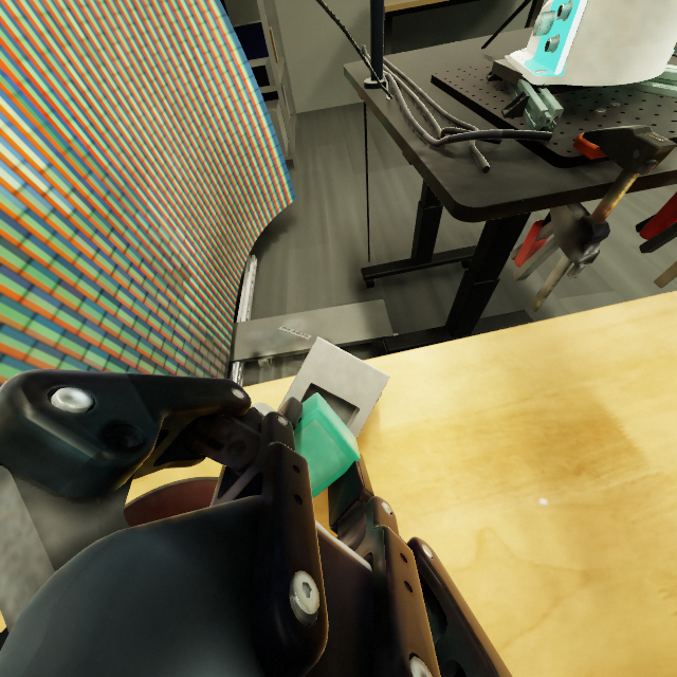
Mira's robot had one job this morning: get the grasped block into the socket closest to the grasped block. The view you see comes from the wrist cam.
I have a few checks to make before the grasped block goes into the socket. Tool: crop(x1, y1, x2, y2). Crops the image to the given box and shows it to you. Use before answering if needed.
crop(210, 330, 380, 500)
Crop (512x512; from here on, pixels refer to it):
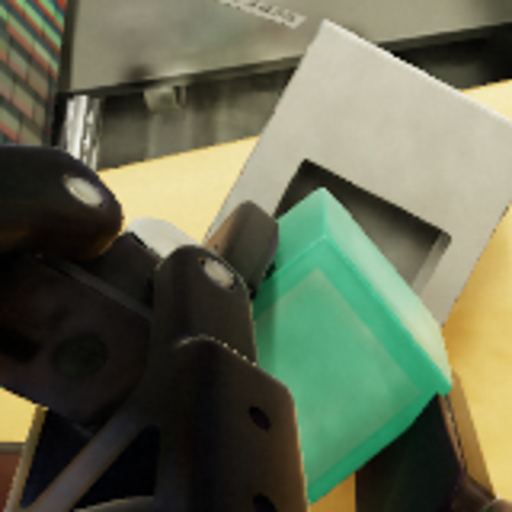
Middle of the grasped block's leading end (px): (312, 308)
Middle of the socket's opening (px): (340, 265)
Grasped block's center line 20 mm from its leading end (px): (307, 358)
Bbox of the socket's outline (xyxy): [226, 155, 453, 376]
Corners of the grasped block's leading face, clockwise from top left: (183, 292), (325, 181), (439, 323), (300, 432)
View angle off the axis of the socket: 17 deg
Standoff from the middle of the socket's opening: 32.2 mm
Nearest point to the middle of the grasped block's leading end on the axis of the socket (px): (335, 318)
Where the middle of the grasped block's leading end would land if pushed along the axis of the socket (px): (322, 258)
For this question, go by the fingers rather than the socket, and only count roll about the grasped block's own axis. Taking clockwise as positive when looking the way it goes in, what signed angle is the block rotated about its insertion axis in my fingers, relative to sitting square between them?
10°
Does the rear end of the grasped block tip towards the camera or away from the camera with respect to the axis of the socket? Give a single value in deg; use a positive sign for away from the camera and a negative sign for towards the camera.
3
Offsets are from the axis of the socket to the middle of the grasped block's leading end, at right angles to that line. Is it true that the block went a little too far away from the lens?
No
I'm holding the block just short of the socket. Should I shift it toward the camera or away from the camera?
I should shift it away from the camera.
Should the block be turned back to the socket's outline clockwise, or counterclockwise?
counterclockwise
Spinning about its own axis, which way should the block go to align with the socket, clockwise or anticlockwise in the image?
It should go anticlockwise.
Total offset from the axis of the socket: 4.6 mm
